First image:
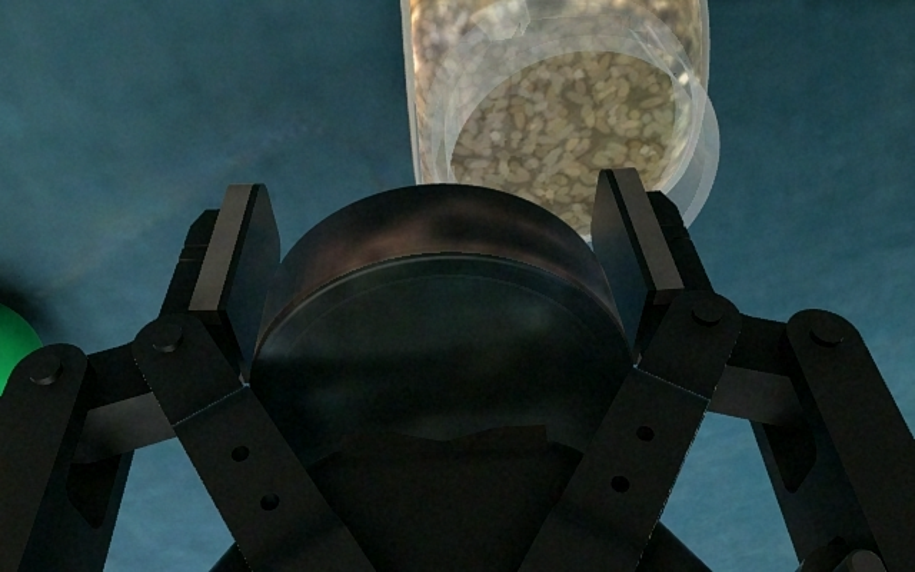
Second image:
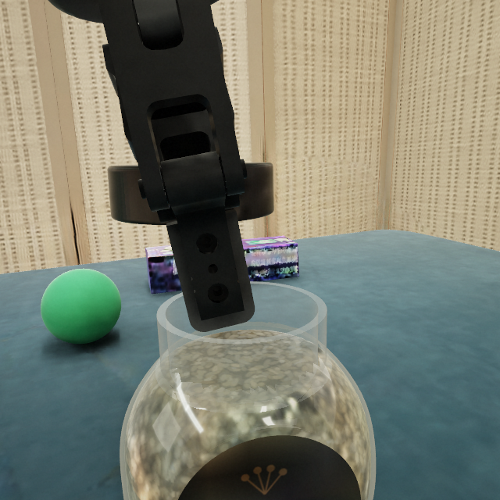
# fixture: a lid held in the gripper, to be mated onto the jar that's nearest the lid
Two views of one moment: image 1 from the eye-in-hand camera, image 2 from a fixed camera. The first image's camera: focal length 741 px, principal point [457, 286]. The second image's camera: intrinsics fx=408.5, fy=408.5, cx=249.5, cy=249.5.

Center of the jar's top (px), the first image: [577, 176]
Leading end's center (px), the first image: [440, 332]
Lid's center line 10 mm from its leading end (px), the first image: [442, 368]
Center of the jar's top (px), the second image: [242, 306]
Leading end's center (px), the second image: [194, 212]
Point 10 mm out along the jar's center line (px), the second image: [241, 280]
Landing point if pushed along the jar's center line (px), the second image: [198, 284]
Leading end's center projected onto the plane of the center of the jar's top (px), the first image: [434, 241]

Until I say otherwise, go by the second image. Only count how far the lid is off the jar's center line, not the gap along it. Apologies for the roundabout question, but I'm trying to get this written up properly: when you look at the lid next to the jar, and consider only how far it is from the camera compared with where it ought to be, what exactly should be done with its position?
Move it closer to the camera

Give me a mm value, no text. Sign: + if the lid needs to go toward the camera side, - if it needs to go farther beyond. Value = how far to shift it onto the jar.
30.0

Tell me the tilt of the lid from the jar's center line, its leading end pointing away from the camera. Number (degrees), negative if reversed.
0

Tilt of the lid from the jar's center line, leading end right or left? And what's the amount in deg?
0°

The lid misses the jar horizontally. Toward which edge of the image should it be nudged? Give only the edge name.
right

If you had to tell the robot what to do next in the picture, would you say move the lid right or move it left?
I'd say move it right.
